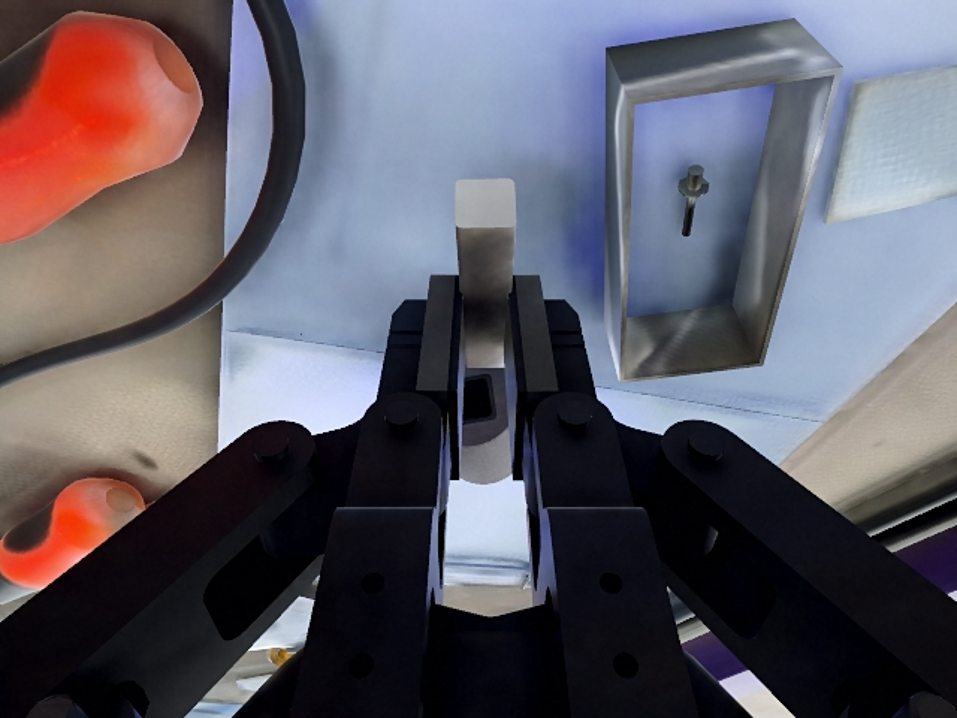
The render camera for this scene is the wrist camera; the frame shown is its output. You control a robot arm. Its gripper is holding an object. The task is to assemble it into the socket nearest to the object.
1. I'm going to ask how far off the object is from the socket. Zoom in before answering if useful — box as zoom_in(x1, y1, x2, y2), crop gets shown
zoom_in(420, 250, 620, 450)
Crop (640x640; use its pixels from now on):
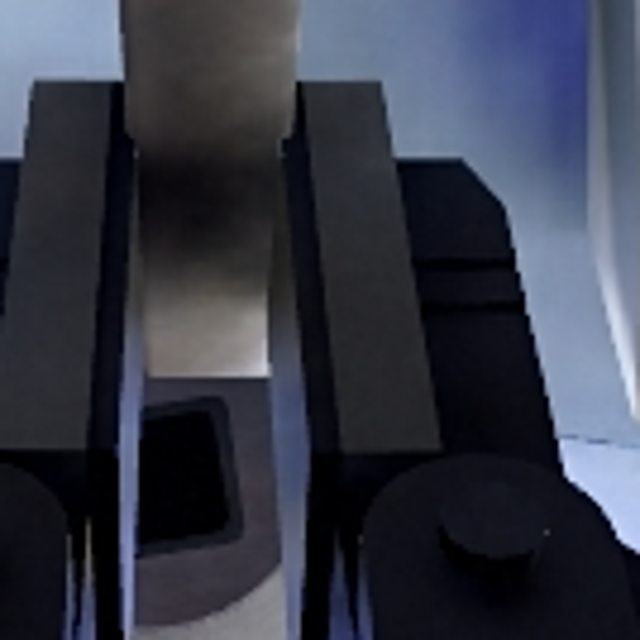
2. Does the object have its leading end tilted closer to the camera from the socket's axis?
no
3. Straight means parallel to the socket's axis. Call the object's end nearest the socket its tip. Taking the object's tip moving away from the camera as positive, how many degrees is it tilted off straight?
3°
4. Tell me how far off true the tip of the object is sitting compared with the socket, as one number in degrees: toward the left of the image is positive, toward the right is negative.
6°
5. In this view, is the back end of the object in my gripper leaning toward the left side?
No
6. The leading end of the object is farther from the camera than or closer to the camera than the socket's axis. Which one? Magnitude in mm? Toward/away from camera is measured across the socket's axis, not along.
farther, 0.1 mm
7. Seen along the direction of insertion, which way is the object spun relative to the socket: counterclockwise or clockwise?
It's spun clockwise.
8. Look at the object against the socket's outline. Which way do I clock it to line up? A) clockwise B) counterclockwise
B
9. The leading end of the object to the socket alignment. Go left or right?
left
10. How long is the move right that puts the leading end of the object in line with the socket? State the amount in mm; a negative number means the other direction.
-7.8
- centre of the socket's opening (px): (156, 478)
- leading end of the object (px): (208, 316)
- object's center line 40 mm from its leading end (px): (208, 8)
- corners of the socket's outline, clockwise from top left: (85, 429), (213, 408), (229, 529), (97, 550)
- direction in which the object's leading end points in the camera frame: [0.01, 0.43, 0.90]
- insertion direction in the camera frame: [0.13, 0.45, 0.89]
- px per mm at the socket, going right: 11.7
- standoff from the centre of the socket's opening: 25.2 mm
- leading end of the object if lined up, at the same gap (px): (109, 347)
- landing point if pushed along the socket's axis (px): (243, 451)
